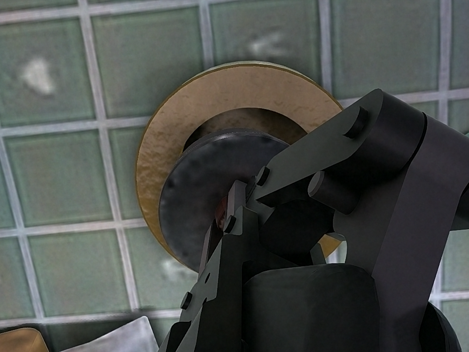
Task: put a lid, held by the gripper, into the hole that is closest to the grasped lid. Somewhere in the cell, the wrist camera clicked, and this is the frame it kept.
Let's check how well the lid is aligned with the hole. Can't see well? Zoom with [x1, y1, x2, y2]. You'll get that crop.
[80, 70, 360, 350]
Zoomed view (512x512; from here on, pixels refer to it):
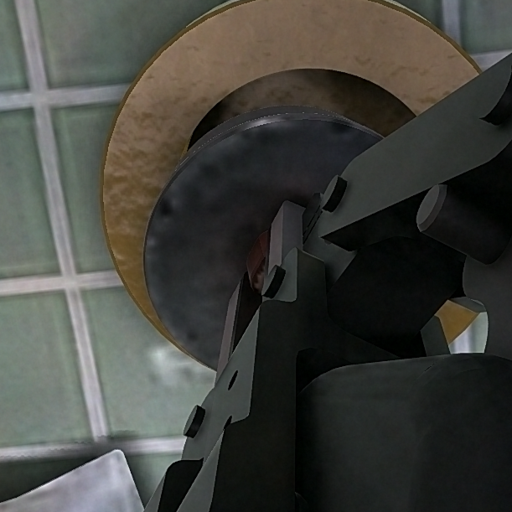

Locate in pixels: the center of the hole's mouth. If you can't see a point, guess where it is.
[309, 205]

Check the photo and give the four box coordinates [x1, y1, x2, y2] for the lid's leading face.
[158, 104, 407, 331]

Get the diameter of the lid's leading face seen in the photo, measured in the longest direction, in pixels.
251 px

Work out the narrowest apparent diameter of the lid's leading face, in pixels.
224 px

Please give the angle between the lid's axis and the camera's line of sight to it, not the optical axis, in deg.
26.6°

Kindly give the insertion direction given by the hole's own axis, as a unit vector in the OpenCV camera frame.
[0.03, -0.28, 0.96]

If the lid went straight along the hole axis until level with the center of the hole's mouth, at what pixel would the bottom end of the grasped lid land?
[285, 215]

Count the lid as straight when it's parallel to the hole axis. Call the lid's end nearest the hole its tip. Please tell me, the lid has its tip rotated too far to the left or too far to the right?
Too far to the left.

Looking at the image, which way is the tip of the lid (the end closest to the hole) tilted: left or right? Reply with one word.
left

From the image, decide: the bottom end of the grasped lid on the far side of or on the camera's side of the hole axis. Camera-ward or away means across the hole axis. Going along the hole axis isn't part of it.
Far side

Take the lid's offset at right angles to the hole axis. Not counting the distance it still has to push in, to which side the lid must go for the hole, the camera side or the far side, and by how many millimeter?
To the camera side, 3 mm.

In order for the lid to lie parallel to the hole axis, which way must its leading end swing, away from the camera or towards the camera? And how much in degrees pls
Away, 6.8°

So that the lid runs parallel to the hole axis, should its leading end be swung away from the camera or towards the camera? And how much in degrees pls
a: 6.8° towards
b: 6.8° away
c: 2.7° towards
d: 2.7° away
b
